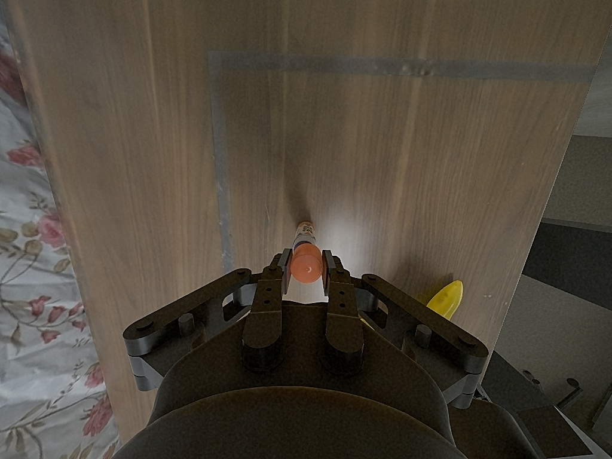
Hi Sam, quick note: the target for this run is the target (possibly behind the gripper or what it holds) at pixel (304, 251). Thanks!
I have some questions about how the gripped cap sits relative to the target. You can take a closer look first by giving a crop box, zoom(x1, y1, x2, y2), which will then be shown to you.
zoom(250, 210, 350, 310)
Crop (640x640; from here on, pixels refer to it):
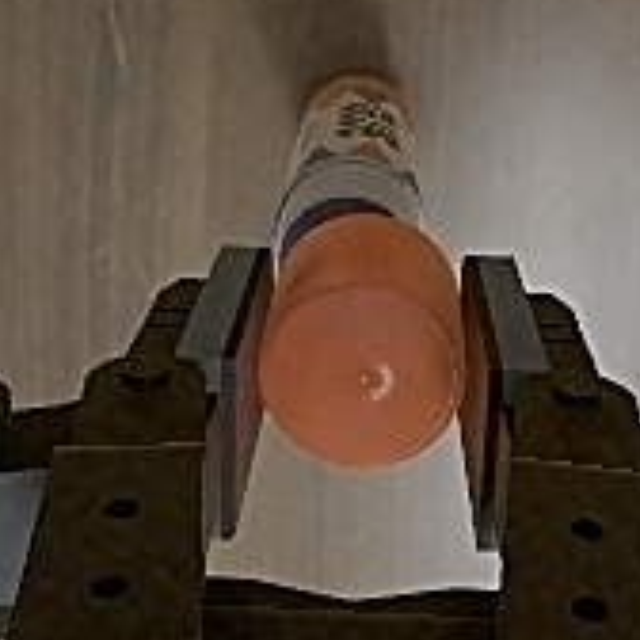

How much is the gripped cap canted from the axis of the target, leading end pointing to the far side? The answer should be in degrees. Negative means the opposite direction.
0

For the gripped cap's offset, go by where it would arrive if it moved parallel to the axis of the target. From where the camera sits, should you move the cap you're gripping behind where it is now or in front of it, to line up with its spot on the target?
Behind

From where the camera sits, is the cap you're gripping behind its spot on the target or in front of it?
In front

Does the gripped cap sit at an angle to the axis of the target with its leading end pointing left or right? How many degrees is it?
Right, 1°

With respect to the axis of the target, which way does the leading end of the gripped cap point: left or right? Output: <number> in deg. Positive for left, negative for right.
-1
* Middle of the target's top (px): (347, 264)
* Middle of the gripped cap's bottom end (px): (366, 302)
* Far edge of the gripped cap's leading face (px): (361, 387)
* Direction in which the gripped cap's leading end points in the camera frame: [0.03, -0.23, 0.97]
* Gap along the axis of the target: 20.7 mm
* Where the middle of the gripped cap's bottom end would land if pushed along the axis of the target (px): (368, 254)
